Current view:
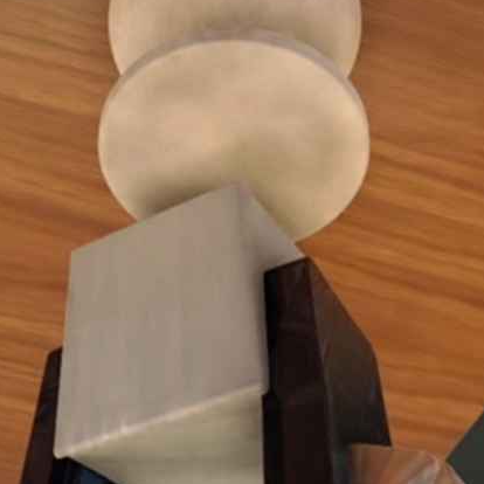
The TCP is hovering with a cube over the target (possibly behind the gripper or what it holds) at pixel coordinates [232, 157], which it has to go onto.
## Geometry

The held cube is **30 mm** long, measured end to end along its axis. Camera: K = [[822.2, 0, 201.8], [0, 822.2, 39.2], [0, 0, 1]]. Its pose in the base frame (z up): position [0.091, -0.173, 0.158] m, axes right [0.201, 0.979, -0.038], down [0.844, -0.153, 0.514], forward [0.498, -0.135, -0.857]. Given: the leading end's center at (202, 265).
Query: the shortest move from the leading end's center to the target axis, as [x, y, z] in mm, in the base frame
[-12.5, 6.9, 0.0]
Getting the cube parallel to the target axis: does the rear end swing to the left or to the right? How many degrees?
Left, 4°
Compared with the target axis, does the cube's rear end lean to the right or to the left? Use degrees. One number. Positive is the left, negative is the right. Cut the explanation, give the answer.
-4
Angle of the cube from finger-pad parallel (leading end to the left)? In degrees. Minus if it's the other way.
-1
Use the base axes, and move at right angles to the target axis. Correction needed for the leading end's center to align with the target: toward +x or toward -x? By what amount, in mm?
-x, 12.5 mm
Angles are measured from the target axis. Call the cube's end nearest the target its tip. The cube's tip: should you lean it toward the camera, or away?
away
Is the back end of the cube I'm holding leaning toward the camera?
No.
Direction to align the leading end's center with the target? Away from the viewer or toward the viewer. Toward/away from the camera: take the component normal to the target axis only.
Toward
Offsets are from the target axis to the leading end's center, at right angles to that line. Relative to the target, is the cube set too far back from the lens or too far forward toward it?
Too far back from the lens, 13.7 mm.
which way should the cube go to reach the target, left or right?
right
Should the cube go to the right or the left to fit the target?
It should go to the right.
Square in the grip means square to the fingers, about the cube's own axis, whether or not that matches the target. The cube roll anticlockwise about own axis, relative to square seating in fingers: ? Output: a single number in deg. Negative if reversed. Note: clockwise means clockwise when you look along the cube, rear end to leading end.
0
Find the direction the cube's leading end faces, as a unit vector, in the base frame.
[-0.15, -0.04, -0.99]
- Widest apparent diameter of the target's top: 273 px
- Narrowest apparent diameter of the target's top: 214 px
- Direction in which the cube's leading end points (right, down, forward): [-0.04, -0.63, 0.78]
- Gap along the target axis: 8.9 mm
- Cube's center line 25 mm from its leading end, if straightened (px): (194, 417)
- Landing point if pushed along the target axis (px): (204, 223)
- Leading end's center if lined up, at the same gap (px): (232, 197)
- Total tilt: 9°
